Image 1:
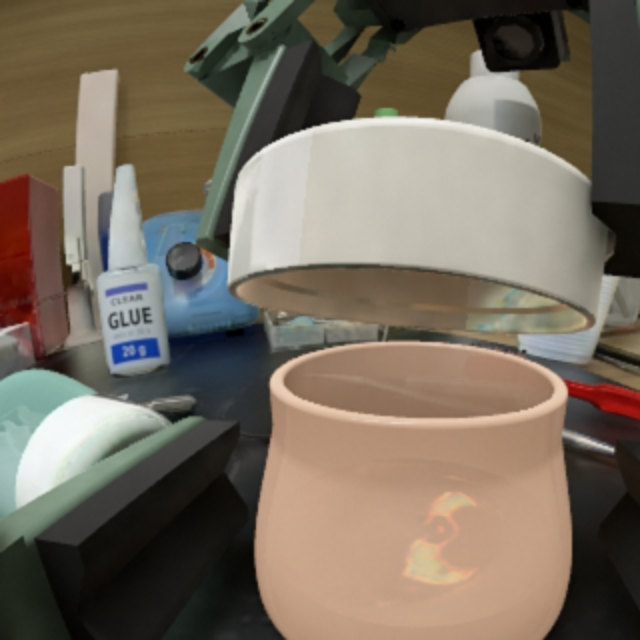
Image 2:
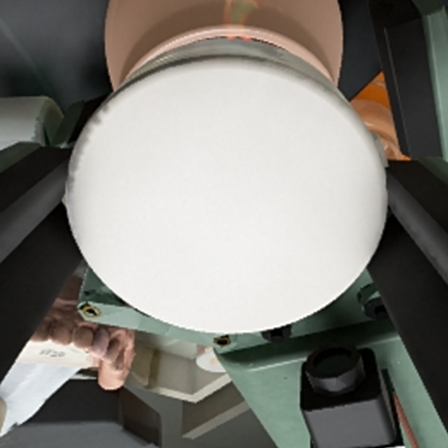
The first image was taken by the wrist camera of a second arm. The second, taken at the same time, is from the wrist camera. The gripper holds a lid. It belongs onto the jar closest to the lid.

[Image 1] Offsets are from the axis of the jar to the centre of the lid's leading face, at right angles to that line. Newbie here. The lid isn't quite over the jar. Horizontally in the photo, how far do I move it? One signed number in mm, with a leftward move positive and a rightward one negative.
-1.6 mm
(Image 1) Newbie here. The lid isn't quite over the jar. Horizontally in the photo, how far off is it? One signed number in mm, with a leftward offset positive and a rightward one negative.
+1.6 mm
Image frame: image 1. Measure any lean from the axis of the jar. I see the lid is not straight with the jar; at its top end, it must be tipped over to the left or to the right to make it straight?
It must be tipped to the left.
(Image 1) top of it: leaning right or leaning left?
right
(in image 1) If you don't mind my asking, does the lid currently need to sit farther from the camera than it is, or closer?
farther
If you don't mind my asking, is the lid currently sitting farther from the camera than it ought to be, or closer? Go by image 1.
closer
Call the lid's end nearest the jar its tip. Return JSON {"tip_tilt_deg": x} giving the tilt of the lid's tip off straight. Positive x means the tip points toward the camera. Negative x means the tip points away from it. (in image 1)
{"tip_tilt_deg": 15.8}
